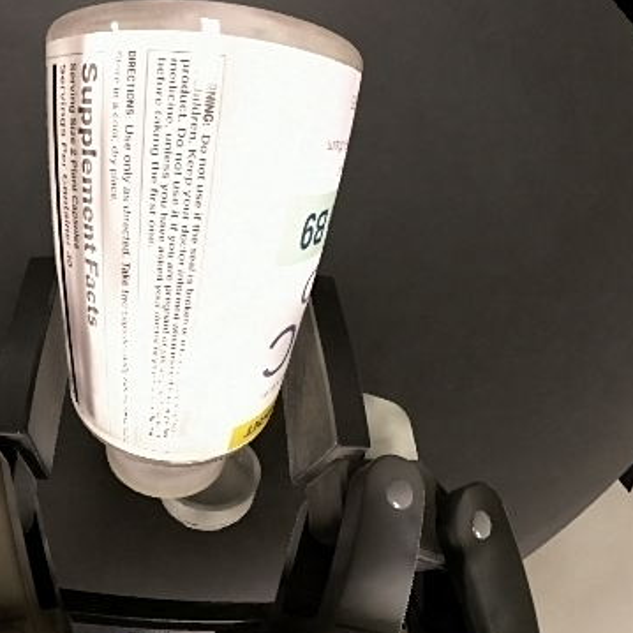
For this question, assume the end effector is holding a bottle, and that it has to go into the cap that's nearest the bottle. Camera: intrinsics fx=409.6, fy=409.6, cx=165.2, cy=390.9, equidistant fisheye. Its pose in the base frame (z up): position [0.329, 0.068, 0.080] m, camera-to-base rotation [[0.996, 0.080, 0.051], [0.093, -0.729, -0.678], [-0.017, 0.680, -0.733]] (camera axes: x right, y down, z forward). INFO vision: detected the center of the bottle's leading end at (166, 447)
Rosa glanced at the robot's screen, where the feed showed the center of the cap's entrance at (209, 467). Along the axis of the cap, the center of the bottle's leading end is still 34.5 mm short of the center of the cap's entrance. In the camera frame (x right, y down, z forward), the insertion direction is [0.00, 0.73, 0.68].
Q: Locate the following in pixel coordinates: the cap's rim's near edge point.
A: (208, 506)

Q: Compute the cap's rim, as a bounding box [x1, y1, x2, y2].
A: [164, 433, 254, 505]

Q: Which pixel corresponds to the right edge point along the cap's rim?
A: (254, 469)

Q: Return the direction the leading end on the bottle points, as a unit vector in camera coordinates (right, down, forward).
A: [-0.06, 0.72, 0.69]

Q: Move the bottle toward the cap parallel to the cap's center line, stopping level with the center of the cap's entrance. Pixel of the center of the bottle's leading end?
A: (166, 507)

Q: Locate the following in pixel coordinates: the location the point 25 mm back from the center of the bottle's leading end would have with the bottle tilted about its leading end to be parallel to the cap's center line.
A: (166, 383)

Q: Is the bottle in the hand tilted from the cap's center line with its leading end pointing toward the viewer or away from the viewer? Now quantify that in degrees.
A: 1 degree away

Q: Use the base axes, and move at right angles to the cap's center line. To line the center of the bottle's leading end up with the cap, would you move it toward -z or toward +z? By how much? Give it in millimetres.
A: 18.4 mm -z

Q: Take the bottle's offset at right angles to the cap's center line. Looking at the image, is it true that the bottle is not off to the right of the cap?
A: Yes

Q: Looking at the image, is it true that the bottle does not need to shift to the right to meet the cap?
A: No

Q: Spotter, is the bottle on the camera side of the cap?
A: Yes

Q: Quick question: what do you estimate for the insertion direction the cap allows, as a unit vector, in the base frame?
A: [0.10, -1.00, 0.00]

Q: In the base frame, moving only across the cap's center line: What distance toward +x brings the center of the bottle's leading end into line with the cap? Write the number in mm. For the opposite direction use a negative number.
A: 16.2

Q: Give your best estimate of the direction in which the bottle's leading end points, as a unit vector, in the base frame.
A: [0.03, -1.00, -0.02]

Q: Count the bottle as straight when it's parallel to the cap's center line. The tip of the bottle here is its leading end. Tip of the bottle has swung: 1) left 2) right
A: 1
